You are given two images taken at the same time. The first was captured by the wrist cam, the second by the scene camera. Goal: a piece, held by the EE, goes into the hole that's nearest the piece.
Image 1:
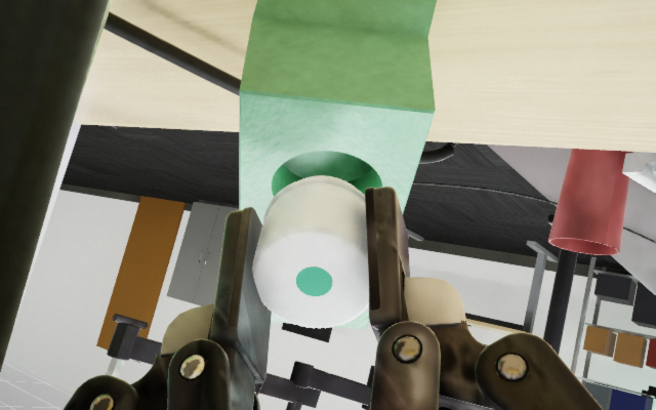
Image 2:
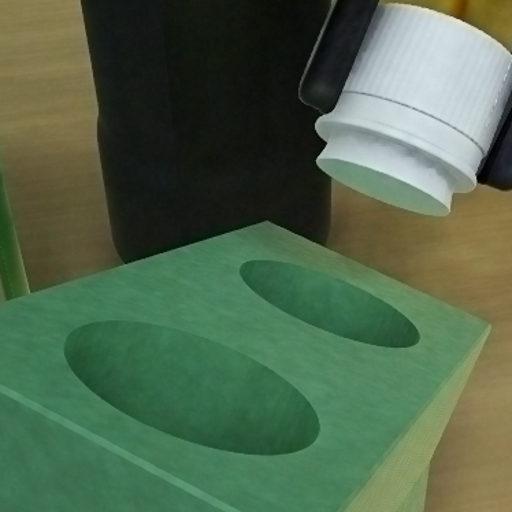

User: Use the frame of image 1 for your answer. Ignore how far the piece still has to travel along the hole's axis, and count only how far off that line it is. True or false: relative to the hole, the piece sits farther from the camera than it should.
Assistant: False
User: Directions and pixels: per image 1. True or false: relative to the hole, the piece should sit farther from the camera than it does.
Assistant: True
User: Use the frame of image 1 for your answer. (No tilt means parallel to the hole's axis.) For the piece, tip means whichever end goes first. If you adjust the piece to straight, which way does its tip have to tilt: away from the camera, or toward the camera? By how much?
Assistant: Toward the camera, 20 degrees
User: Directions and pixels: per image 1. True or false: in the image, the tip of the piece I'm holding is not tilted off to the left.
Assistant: True
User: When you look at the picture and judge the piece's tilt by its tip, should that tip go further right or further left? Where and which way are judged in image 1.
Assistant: The tip should go further left.
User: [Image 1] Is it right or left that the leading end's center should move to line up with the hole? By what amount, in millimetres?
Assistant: 1 mm right
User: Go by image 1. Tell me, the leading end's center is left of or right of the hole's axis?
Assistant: Left
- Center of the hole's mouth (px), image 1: (326,189)
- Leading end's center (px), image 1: (323,217)
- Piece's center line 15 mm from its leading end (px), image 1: (318,248)
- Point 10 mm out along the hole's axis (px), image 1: (325,215)
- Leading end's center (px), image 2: (381,188)
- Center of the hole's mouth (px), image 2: (330,301)
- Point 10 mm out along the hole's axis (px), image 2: (351,249)
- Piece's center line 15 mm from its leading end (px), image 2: (412,111)
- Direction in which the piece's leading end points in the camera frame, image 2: [-0.38, 0.93, -0.03]
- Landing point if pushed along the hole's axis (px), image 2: (341,287)
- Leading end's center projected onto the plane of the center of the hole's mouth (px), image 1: (326,163)
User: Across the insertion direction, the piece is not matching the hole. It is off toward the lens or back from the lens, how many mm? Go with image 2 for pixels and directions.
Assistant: Back from the lens, 12 mm.
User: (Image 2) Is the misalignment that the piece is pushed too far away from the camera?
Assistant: Yes
